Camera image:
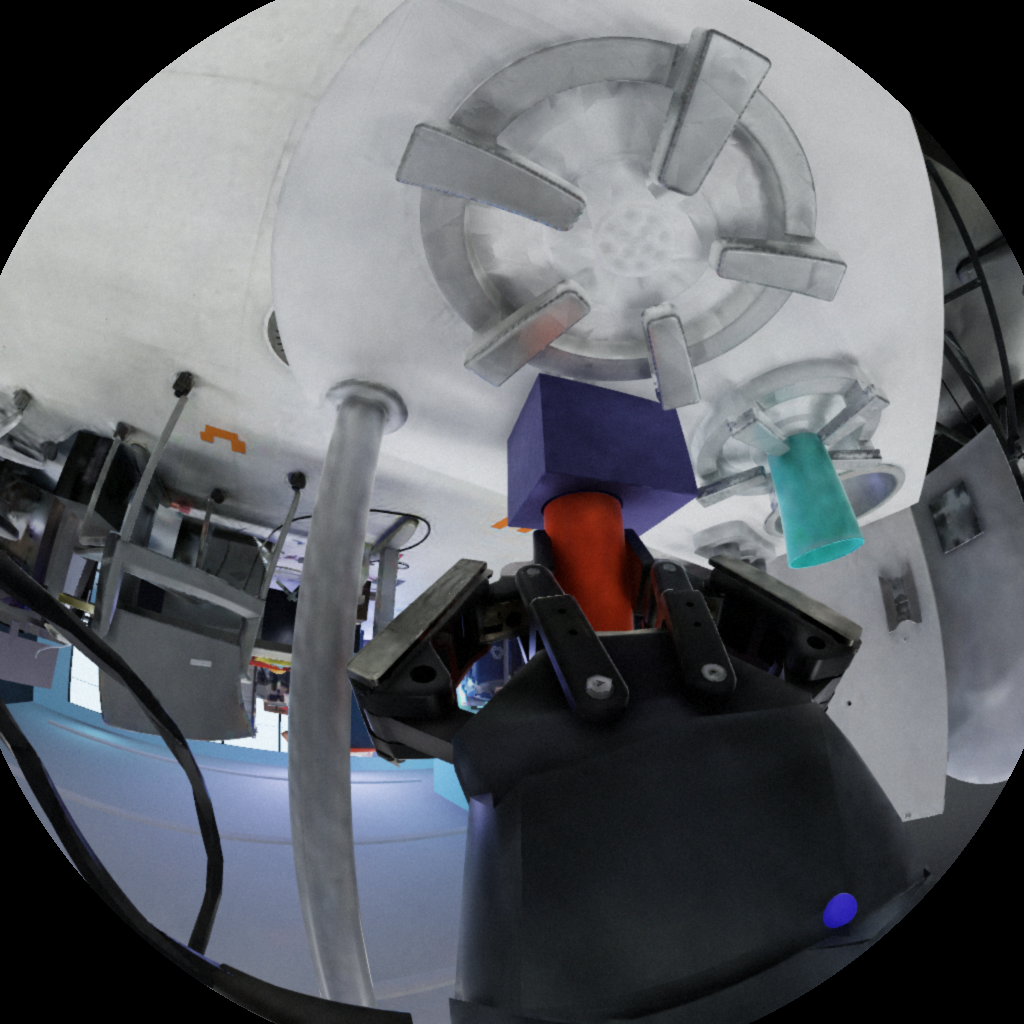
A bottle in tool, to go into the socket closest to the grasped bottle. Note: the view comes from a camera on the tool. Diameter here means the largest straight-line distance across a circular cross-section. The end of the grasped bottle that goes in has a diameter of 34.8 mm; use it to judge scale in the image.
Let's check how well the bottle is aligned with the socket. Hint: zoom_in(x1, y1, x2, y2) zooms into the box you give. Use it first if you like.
zoom_in(450, 430, 670, 650)
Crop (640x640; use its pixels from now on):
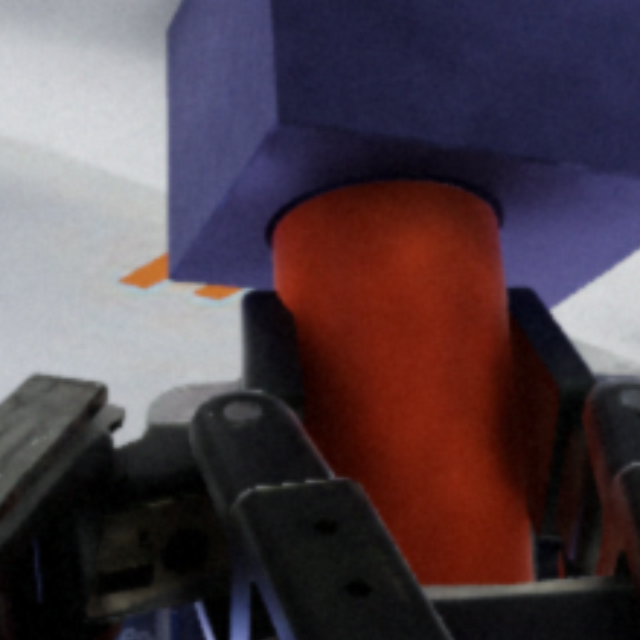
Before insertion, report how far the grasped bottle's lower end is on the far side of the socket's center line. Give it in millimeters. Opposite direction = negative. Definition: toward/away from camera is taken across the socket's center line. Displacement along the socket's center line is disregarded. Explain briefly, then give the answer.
Leading end at (384, 228), socket at (385, 230)
Gap along the axis ≈ 0.9 mm
Pushed straight in, it lands at (384, 222)
Its miss has a component of 7.2 px closer to the camera
Scale that way ≈ 2.72 px/mm
Offset = 7.2 / 2.72 = 2.6 mm
Answer: -2.6
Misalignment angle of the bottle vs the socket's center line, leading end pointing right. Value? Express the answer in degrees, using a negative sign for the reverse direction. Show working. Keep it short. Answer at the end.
Leading end at (384, 228)
50 mm back along its center line: (407, 555)
If it were straight, that would be at (409, 554)
The difference has a component of 1.9 px left
At about 7.18 px/mm, that's 1.9 / 7.18 = 0.3 mm
Its tail end leans asin(0.3 / 50) = 0° that way
Answer: 0
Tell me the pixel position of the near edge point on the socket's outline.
(380, 174)
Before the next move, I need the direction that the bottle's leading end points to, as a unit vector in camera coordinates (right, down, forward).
[0.00, -0.91, 0.41]
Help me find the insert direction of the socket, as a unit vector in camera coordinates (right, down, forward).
[-0.01, -0.91, 0.42]
